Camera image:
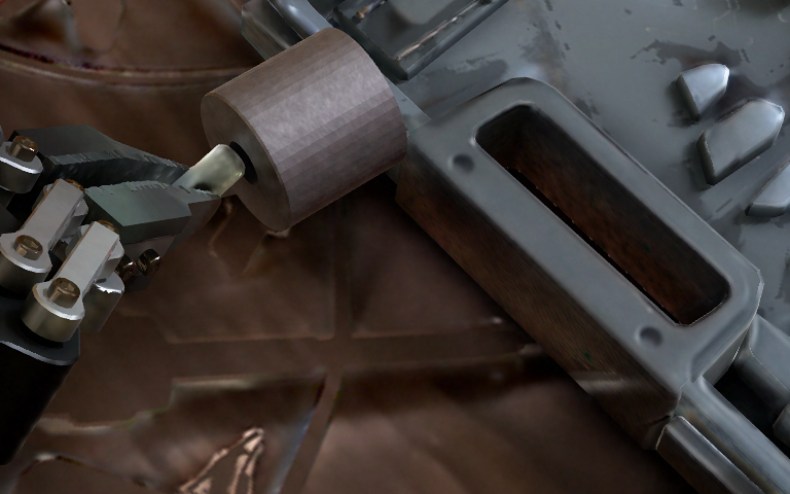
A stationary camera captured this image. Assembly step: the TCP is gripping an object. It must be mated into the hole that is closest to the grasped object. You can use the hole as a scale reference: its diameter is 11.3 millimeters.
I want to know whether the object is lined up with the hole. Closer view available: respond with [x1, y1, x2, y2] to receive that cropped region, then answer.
[170, 80, 280, 190]
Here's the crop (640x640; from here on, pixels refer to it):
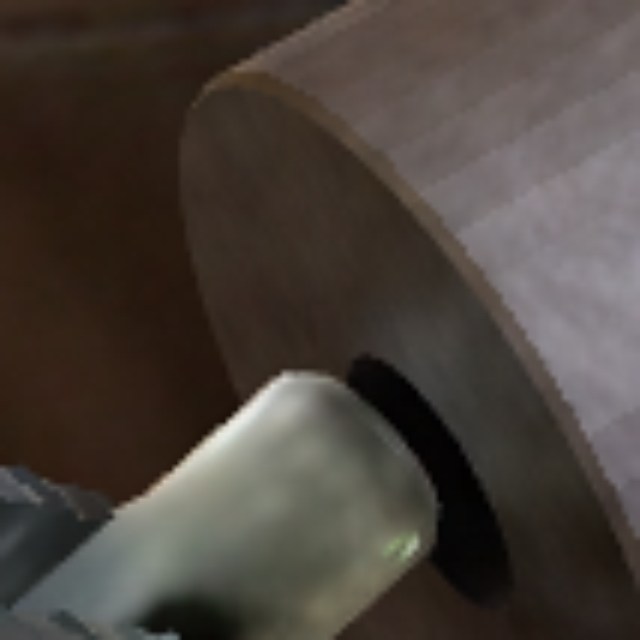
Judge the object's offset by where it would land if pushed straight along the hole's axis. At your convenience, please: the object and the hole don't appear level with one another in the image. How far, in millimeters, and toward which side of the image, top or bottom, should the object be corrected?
Toward the bottom, 2 mm
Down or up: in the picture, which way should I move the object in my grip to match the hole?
down
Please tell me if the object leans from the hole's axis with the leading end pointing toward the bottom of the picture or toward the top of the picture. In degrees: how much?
11° up
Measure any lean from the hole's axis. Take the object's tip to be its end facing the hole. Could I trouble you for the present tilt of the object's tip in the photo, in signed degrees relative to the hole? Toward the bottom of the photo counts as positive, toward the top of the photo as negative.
-11°
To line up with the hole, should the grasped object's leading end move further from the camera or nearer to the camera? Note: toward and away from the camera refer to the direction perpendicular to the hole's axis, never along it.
further
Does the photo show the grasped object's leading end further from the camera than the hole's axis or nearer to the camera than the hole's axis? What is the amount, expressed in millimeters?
2 mm nearer
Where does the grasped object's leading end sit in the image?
(370, 448)
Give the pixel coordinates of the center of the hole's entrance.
(429, 483)
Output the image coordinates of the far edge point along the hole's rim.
(391, 505)
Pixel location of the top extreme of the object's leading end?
(295, 361)
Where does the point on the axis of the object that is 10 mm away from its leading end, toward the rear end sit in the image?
(187, 612)
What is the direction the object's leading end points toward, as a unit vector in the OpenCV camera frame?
[0.68, -0.65, 0.34]
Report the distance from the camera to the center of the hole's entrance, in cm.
48.0 cm
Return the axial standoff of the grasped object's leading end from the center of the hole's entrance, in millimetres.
2
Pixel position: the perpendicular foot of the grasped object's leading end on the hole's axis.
(388, 507)
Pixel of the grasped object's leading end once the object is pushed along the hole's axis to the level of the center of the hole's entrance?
(412, 424)
